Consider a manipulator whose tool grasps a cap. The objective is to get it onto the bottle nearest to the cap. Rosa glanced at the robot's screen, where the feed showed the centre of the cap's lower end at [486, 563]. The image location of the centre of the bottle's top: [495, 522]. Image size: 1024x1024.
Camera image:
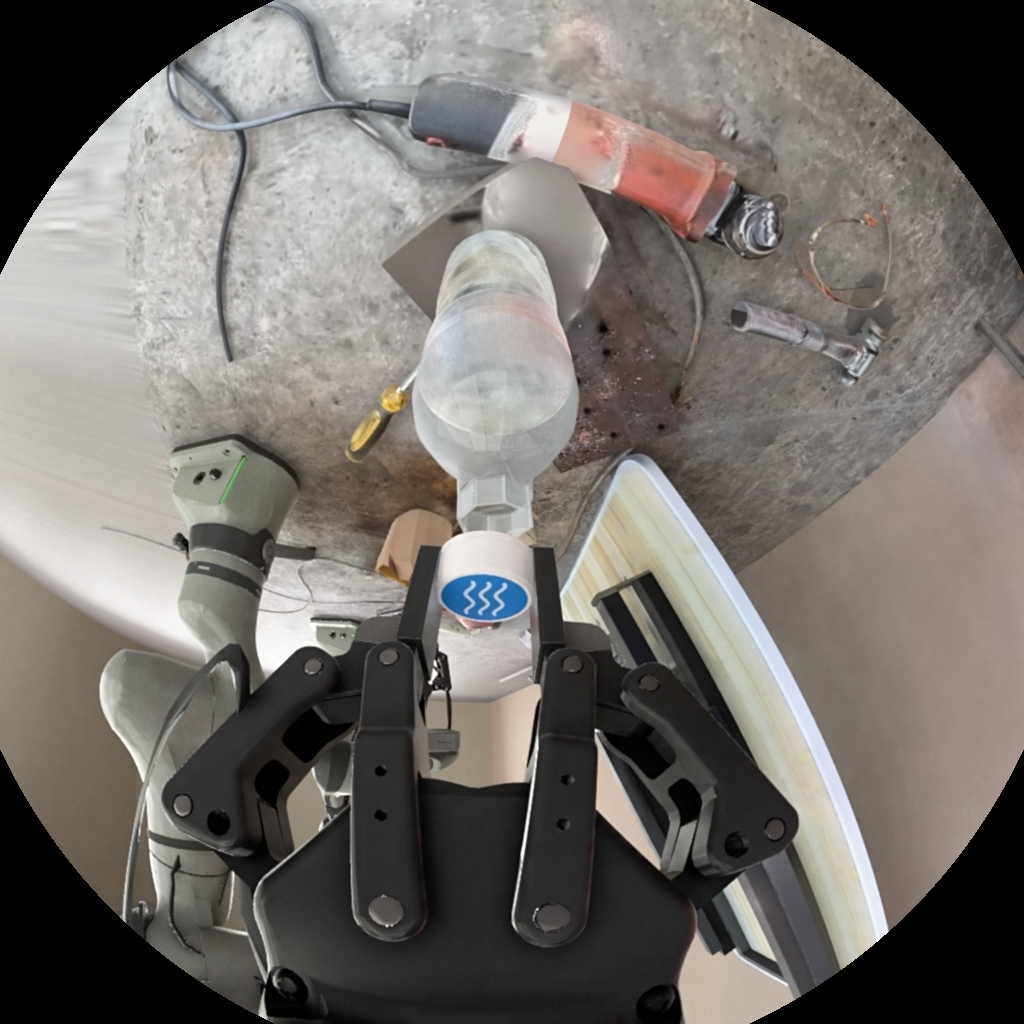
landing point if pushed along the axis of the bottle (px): [486, 529]
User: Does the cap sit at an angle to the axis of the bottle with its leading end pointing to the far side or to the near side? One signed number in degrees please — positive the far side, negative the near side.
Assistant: 12
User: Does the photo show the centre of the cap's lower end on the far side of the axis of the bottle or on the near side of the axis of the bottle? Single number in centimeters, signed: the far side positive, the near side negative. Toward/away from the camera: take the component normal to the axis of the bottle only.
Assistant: 0.42
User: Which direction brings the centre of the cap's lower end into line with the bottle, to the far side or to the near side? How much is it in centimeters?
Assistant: near side, 0.42 cm
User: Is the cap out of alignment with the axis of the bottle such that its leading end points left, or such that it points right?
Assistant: right
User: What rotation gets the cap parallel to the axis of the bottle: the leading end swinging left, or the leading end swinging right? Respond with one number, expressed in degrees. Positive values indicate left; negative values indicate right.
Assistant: 3
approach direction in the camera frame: [-0.04, -0.84, 0.54]
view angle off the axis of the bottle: 59°
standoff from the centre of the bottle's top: 1.30 cm
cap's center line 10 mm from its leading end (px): [485, 588]
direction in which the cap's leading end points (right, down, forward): [0.01, -0.70, 0.71]
